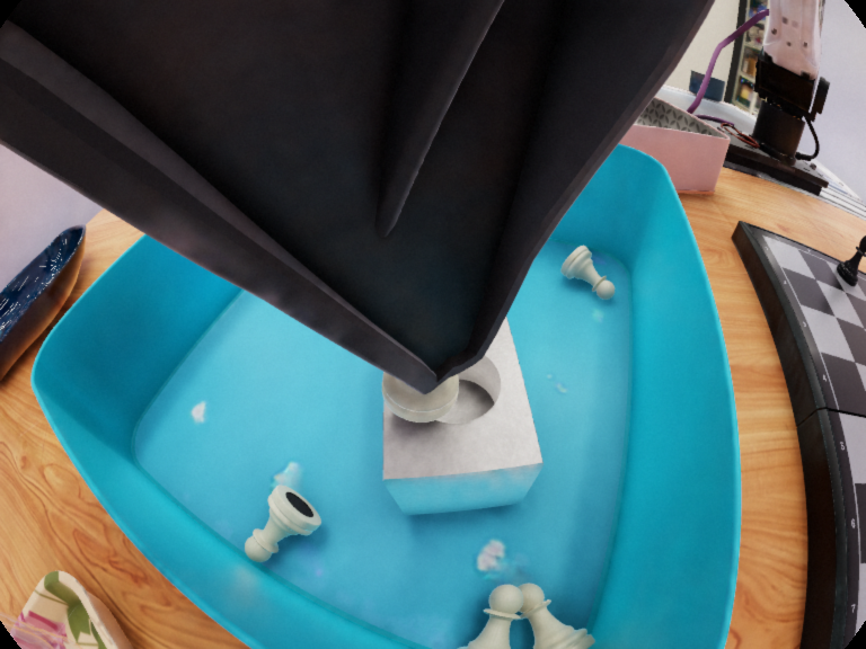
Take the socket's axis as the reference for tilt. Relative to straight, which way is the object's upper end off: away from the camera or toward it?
Its upper end is off away from the camera.
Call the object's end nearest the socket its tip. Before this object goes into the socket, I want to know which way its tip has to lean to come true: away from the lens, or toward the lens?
Away from the lens
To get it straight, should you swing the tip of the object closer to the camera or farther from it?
farther
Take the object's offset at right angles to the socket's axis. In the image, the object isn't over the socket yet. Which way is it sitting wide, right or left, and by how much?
Left, 8.1 mm
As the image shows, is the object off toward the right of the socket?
No
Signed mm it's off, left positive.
8.1 mm
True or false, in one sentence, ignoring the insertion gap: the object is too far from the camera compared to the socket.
False, it is not too far from the camera.
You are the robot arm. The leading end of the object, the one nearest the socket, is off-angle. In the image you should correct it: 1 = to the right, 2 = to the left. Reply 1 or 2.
1
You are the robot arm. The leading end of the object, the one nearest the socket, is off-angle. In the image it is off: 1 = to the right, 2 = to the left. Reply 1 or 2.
2
